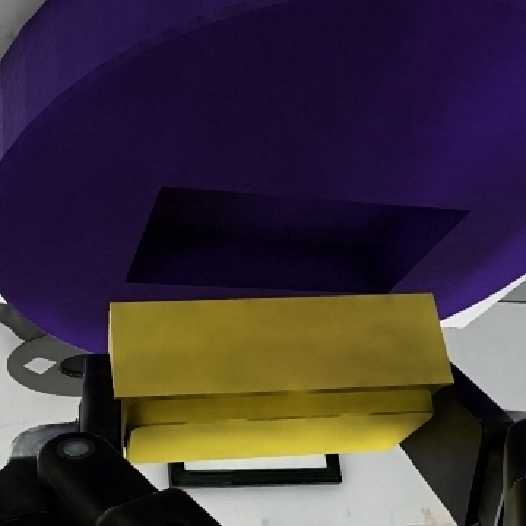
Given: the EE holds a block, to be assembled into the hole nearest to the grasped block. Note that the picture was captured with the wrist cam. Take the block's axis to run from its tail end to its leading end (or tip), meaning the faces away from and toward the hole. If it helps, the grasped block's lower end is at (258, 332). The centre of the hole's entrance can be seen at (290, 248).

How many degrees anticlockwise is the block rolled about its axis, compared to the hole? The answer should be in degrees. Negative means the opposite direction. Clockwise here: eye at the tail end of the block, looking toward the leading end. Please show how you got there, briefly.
Across its leading end, its midline runs from (108, 338) to (402, 327)
Matched to the hole, that would run from (111, 326) to (392, 338)
So it's rolled about 10° anticlockwise
Answer: 10

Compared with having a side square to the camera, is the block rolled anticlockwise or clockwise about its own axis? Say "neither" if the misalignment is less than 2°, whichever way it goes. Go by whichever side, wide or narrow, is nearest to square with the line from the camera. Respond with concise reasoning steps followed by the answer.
Across its leading end, its midline runs from (108, 338) to (402, 327)
Square to the camera, that would run from (112, 353) to (412, 310)
So it's rolled about 15° clockwise
Answer: Clockwise

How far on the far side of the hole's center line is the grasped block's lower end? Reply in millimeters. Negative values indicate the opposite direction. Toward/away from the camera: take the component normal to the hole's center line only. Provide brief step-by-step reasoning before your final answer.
Leading end at (258, 332), hole at (290, 248)
Gap along the axis ≈ 17.7 mm
Pushed straight in, it lands at (246, 261)
Its miss has a component of 4.9 px further from the camera
Scale that way ≈ 2.37 px/mm
Offset = 4.9 / 2.37 = 2.1 mm
Answer: 2.1

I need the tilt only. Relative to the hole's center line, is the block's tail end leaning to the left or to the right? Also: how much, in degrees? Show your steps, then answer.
Leading end at (258, 332)
20 mm back along its center line: (270, 422)
If it were straight, that would be at (272, 421)
The difference has a component of 2.4 px to the left
At about 4.99 px/mm, that's 2.4 / 4.99 = 0.5 mm
Its tail end leans asin(0.5 / 20) = 1° that way, so its leading end points to the right
Answer: Left, 1°

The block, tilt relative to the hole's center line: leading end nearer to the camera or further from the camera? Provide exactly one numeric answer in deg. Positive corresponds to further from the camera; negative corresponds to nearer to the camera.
-1

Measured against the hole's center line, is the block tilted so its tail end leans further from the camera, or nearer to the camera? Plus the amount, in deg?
Further, 1°

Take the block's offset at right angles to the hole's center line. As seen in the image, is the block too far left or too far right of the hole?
Too far left

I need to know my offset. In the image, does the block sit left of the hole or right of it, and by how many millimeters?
Left of it, 9.8 mm
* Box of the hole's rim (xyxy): [124, 186, 471, 294]
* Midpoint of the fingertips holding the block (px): (254, 378)
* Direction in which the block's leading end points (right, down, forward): [-0.07, -0.92, 0.38]
